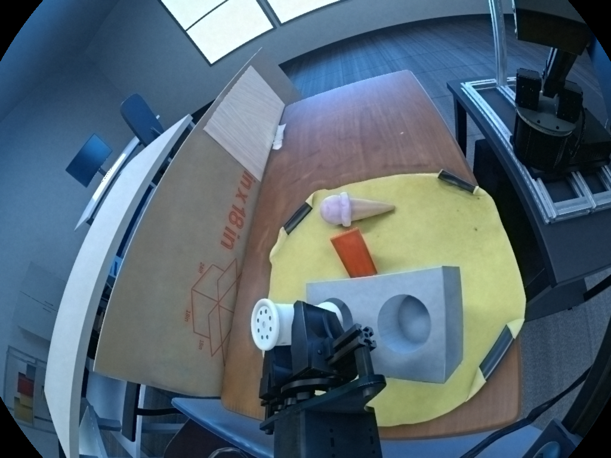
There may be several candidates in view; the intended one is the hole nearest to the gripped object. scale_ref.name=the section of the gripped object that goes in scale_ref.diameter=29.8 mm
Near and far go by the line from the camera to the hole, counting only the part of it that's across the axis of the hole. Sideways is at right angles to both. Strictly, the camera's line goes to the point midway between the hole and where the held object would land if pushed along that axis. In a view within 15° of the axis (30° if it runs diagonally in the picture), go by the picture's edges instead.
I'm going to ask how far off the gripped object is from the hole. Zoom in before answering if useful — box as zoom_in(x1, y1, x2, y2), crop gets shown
zoom_in(230, 230, 380, 380)
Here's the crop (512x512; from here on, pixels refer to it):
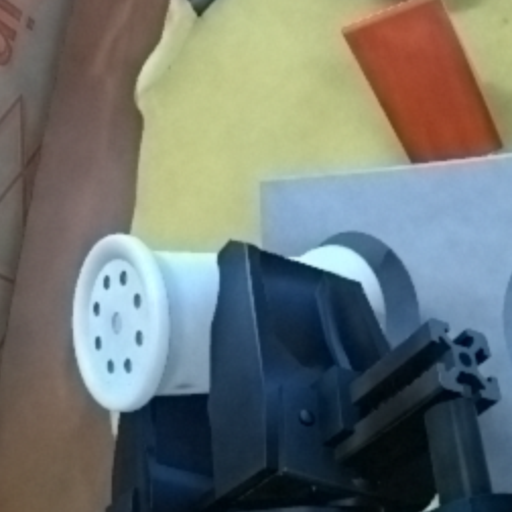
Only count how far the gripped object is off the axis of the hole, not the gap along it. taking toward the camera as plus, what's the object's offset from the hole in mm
-3.7 mm
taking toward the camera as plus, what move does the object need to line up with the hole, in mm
+3.7 mm
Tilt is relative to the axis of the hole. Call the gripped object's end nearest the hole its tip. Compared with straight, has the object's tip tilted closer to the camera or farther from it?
Closer to the camera.
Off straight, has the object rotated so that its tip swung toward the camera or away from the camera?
Toward the camera
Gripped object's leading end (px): x=332, y=318
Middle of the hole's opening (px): x=353, y=314
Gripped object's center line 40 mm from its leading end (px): x=159, y=323
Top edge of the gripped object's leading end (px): x=325, y=246
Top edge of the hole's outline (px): x=339, y=232
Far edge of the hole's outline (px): x=298, y=323
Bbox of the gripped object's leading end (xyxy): [285, 245, 386, 391]
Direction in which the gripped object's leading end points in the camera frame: [0.79, 0.21, 0.57]
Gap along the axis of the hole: 2.4 mm
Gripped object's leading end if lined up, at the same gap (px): x=345, y=315
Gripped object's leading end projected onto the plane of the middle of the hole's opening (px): x=341, y=317
